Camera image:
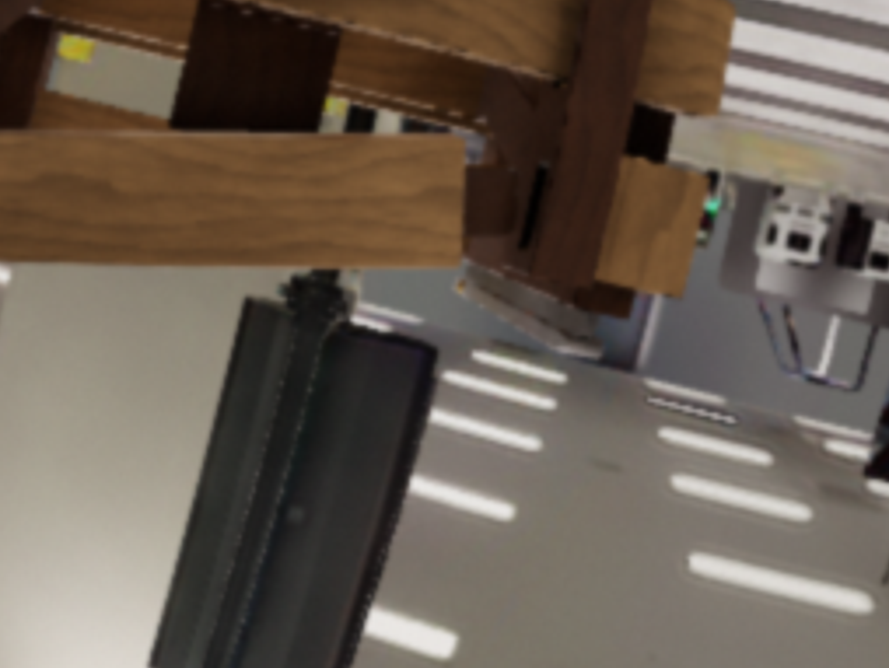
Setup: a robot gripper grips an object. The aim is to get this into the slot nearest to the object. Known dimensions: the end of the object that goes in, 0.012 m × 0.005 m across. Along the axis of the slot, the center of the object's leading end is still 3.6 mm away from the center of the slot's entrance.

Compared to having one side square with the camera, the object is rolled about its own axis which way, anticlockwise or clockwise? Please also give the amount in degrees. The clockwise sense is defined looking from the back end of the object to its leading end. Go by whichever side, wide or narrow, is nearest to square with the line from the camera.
Clockwise, 8°
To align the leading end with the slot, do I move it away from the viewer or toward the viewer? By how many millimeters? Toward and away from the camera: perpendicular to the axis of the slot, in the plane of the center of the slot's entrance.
Can't tell exactly from this view: somewhere between 6 mm toward and 4 mm away. A closer look or another angle would help.
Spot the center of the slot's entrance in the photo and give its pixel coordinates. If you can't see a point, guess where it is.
(533, 206)
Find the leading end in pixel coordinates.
(515, 200)
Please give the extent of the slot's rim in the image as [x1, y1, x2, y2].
[519, 165, 547, 248]
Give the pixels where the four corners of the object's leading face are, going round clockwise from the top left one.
(513, 165), (519, 168), (516, 234), (510, 230)
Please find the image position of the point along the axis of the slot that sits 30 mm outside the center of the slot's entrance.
(369, 166)
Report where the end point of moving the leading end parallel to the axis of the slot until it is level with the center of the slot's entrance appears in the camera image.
(534, 204)
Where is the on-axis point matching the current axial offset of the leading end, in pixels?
(514, 201)
